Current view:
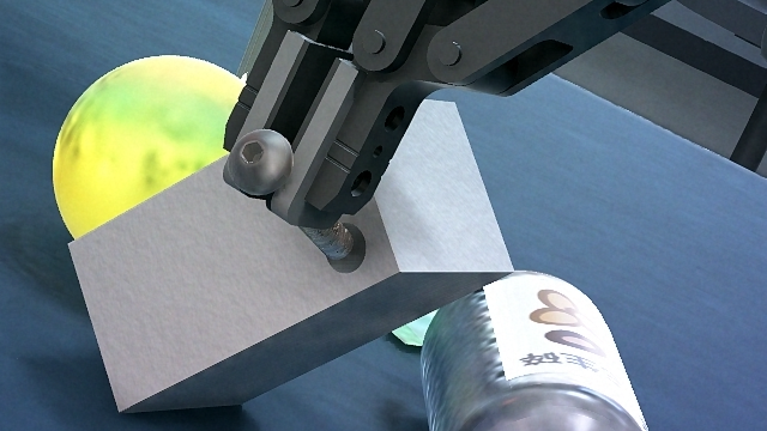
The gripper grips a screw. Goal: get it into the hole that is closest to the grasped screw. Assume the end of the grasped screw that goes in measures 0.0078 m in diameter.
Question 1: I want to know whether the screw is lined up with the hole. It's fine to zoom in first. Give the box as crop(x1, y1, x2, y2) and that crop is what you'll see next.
crop(300, 190, 420, 310)
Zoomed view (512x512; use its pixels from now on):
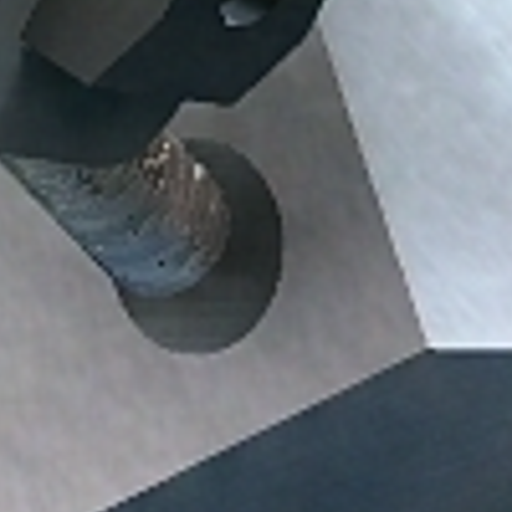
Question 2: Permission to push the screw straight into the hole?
Not yet. Swing the screw's back end 21° down in the image and 14° farther from the camera, pivoting on its leading end. Then push it straight in.
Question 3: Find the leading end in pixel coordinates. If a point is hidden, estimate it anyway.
[168, 235]
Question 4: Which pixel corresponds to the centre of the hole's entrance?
[195, 247]
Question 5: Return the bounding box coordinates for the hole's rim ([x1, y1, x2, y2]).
[108, 139, 283, 355]
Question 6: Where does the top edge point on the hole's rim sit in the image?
[197, 138]
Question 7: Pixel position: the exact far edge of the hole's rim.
[108, 245]
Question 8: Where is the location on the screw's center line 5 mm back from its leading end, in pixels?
[136, 202]
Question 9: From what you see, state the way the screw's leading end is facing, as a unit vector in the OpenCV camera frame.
[0.33, 0.38, 0.87]
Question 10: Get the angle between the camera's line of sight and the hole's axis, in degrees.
36
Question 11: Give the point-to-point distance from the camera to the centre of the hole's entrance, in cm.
55.8 cm
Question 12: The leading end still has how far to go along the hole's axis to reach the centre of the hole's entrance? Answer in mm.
2 mm
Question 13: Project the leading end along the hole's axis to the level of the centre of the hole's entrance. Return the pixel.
[189, 236]
